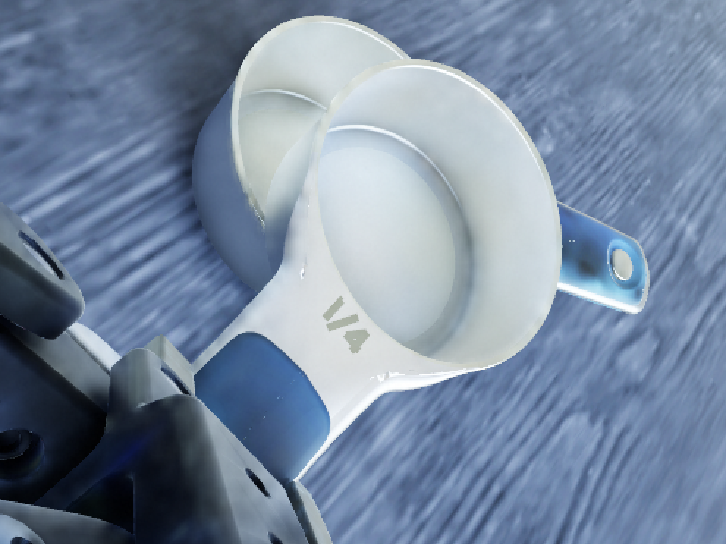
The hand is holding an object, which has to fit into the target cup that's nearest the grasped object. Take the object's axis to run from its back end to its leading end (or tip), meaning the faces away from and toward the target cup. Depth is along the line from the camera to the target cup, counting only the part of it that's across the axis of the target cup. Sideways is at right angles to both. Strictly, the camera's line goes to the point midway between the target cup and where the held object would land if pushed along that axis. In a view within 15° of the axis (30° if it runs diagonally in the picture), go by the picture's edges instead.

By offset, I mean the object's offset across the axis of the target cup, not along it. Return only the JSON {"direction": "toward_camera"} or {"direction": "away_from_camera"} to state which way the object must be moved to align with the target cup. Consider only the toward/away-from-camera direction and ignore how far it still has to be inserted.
{"direction": "away_from_camera"}
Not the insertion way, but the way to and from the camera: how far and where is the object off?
11.3 mm too close to the camera
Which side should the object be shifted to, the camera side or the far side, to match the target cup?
The far side, 11.3 mm.
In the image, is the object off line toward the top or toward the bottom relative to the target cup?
Toward the bottom
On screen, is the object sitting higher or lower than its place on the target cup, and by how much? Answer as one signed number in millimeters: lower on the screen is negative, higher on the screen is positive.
-18.4 mm
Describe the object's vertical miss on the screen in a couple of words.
Too far down
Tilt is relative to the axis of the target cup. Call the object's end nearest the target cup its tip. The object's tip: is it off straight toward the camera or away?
Away, by 4°.
